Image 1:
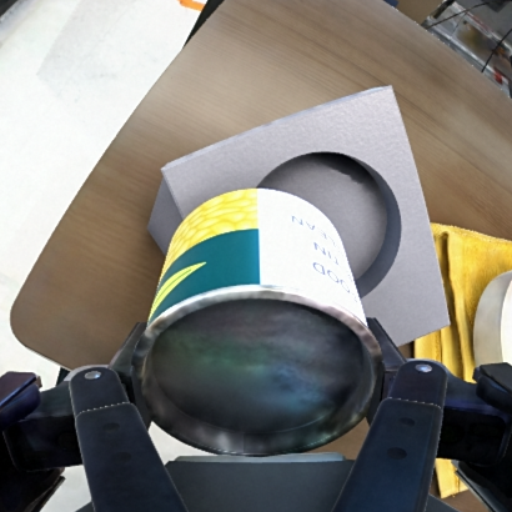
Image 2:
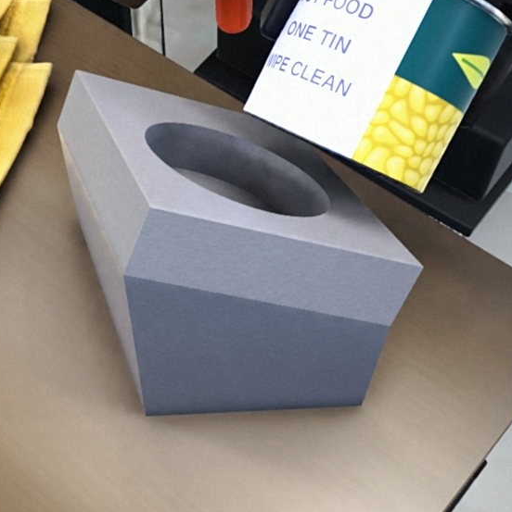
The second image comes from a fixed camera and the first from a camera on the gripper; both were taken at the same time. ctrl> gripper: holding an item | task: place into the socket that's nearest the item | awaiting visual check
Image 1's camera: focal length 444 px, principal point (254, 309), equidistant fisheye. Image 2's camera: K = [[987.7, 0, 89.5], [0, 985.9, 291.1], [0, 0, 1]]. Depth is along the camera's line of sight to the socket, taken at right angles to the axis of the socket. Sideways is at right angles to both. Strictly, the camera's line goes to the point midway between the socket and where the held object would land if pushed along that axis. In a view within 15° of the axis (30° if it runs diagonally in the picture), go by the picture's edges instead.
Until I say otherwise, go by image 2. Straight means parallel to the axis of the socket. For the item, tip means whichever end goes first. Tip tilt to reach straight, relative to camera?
15° away from the camera.

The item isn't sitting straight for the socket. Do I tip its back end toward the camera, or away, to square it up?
Toward

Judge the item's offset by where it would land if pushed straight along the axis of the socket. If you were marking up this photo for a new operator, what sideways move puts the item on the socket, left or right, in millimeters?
Left, 25 mm

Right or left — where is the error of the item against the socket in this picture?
Right

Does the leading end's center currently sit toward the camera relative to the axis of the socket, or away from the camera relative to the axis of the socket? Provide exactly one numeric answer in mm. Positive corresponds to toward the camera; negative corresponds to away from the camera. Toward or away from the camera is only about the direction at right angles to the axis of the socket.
-13

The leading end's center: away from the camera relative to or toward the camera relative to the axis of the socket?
Away

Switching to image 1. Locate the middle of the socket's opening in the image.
(324, 235)

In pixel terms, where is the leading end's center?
(256, 270)

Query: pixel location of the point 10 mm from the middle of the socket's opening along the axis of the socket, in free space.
(330, 242)

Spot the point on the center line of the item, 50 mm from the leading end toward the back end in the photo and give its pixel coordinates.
(257, 375)

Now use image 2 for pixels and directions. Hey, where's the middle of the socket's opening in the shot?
(237, 167)

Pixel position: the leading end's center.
(330, 152)

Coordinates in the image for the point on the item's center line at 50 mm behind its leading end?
(404, 7)

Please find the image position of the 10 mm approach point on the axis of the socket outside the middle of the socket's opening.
(249, 139)

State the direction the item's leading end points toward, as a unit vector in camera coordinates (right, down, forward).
[-0.41, 0.89, 0.22]

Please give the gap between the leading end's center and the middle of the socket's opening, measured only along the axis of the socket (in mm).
13 mm

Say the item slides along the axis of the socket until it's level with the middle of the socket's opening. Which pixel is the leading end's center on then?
(314, 186)

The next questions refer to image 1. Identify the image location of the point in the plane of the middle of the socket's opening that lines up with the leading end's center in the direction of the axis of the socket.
(253, 259)

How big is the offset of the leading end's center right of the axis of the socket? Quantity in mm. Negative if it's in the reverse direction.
-28
